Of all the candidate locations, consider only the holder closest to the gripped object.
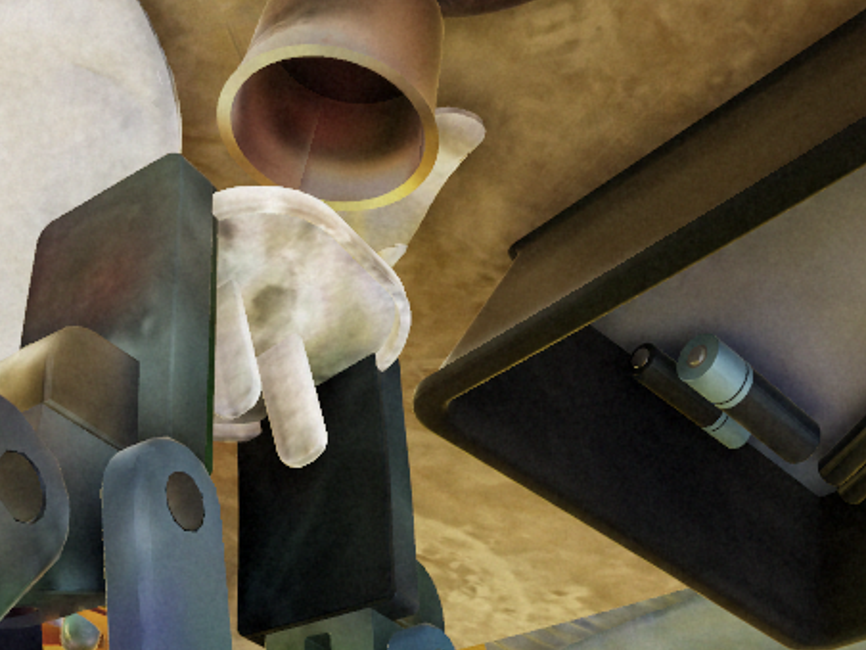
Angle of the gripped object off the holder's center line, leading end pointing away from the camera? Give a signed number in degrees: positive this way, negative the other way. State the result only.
11
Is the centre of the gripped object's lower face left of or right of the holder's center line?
left
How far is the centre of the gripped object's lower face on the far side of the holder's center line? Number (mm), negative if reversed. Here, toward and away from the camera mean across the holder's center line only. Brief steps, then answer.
Leading end at (244, 314), holder at (326, 133)
Gap along the axis ≈ 28.5 mm
Pushed straight on, it lands at (292, 152)
Its miss has a component of 27.4 px farther from the camera
Scale that way ≈ 5.36 px/mm
Offset = 27.4 / 5.36 = 5.1 mm
So: 5.1
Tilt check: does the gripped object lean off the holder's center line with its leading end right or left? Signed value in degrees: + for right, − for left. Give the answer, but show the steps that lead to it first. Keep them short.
Leading end at (244, 314)
10 mm back along its center line: (259, 376)
If it were straight, that would be at (225, 381)
The difference has a component of 31.4 px right
At about 8.77 px/mm, that's 31.4 / 8.77 = 3.6 mm
Its tail end leans asin(3.6 / 10) = 21° that way, so its leading end points left
So: -21
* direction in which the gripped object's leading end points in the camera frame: [-0.16, -0.72, 0.67]
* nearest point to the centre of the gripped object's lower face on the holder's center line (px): (281, 297)
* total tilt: 23 deg
